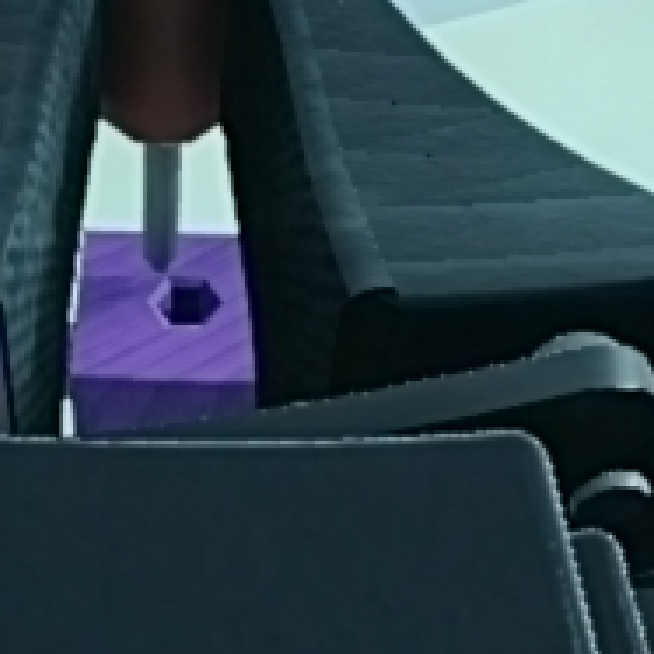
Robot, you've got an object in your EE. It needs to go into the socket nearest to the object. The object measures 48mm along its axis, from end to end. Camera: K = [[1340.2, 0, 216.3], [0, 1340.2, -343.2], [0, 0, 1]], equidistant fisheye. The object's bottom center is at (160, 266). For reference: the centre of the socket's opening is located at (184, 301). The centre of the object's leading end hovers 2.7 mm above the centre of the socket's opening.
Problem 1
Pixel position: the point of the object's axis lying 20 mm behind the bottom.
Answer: (162, 136)
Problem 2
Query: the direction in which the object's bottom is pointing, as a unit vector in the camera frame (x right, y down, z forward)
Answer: [-0.04, 0.93, 0.37]
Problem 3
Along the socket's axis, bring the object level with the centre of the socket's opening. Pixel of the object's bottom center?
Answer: (160, 282)
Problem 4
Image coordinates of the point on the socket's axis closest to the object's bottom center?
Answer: (184, 286)
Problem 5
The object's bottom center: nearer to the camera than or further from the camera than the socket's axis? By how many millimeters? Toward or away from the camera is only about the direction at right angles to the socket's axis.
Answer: 2.9 mm further
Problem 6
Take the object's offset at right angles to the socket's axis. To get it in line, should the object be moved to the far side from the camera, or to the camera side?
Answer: To the camera side, 2.9 mm.
